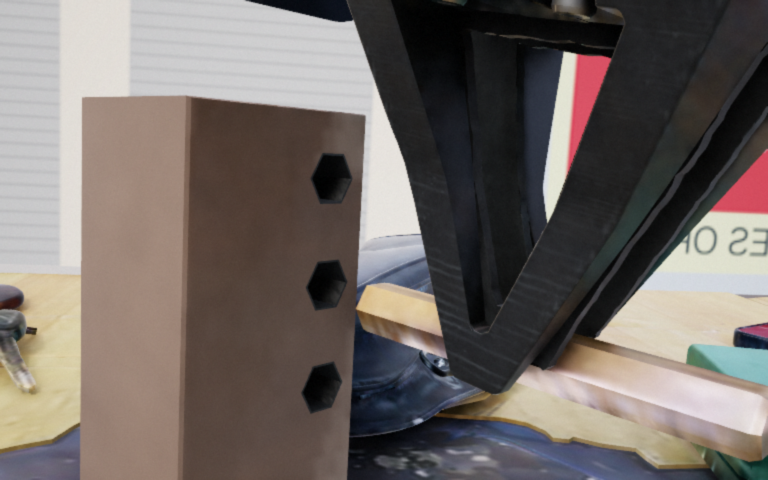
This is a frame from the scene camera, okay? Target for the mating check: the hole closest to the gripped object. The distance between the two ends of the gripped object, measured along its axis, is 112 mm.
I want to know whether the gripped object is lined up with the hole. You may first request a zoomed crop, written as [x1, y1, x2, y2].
[240, 180, 440, 380]
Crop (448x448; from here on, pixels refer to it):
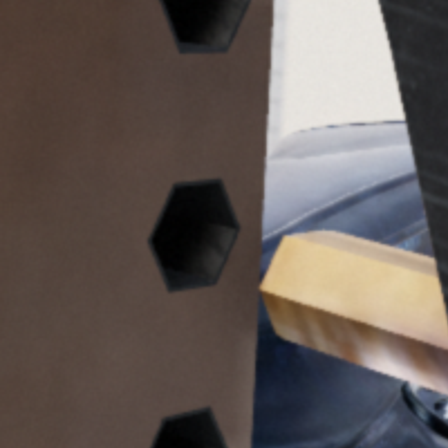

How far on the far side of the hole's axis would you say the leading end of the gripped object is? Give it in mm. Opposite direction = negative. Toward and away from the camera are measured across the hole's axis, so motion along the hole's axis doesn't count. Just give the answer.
-3.4

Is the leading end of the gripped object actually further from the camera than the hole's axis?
No

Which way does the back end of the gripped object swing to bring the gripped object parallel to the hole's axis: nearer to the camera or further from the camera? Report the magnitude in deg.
0°
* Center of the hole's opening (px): (195, 234)
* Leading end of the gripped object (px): (293, 279)
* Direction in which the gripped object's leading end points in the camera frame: [-0.73, -0.16, 0.66]
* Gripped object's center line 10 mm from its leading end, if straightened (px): (373, 300)
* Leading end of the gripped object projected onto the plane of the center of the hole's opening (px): (167, 247)
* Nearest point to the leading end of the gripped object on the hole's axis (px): (321, 265)
